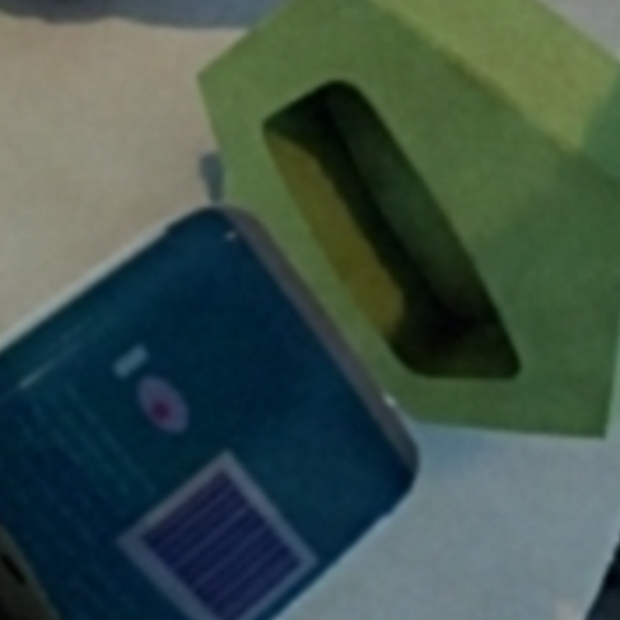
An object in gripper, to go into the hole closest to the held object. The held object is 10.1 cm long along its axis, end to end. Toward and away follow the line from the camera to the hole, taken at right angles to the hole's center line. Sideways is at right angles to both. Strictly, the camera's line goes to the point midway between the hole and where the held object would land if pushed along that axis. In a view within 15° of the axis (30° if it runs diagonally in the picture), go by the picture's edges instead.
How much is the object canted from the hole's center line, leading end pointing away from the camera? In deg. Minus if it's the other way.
-6
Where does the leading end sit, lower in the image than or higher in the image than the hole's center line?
lower
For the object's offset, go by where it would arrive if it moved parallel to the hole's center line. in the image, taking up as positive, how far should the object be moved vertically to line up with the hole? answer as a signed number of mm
+3 mm
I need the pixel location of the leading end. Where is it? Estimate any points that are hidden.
[307, 335]
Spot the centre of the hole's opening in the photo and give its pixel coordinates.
[384, 248]
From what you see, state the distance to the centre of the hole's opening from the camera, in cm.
13.7 cm
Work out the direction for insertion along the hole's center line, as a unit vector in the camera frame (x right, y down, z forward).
[0.69, -0.47, 0.55]
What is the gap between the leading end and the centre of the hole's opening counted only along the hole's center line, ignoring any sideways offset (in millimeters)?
25
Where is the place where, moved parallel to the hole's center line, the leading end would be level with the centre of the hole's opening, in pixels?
[401, 251]
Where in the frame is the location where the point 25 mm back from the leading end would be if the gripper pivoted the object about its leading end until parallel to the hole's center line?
[195, 430]
